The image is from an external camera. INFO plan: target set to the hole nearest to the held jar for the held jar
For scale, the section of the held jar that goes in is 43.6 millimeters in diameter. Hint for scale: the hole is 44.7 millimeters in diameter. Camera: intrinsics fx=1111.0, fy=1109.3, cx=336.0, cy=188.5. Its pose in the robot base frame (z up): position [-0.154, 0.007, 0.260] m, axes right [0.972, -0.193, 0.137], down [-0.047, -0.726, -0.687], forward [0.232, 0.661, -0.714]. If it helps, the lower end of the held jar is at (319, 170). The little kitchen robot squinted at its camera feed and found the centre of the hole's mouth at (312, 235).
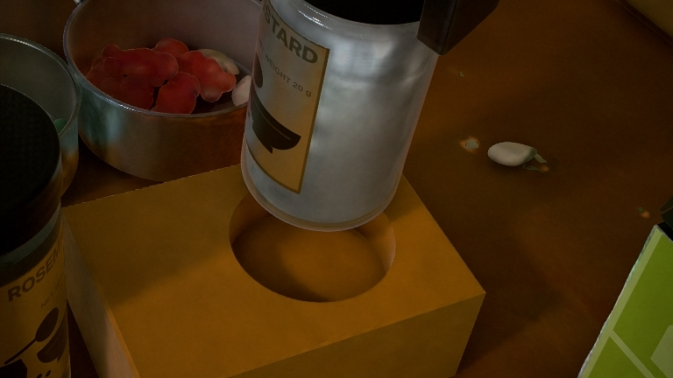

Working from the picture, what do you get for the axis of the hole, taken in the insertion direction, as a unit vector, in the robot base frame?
[0.00, 0.00, -1.00]
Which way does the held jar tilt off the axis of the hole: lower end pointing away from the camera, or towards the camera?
Away
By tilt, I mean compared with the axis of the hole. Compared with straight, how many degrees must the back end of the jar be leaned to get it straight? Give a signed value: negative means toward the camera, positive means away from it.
+6°
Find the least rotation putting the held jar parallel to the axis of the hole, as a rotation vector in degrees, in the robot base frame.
[-6, 0, 0]
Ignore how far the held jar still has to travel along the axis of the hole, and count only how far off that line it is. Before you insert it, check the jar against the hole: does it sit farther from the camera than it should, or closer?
Farther
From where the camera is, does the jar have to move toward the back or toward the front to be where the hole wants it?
front
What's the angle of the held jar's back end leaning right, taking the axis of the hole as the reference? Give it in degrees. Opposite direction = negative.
2
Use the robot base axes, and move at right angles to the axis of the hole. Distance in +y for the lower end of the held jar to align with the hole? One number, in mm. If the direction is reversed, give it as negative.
-18
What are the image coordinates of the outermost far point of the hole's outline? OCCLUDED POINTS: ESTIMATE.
(323, 177)
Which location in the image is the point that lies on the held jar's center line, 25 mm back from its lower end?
(332, 110)
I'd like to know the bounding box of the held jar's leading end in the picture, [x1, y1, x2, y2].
[241, 111, 396, 234]
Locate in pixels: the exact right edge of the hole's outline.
(395, 250)
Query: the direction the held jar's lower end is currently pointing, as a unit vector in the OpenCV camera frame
[-0.15, 0.60, 0.78]
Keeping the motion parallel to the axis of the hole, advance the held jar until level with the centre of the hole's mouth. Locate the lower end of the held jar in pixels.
(316, 185)
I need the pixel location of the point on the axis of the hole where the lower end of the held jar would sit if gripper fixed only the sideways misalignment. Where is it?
(315, 220)
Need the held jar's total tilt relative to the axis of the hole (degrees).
6
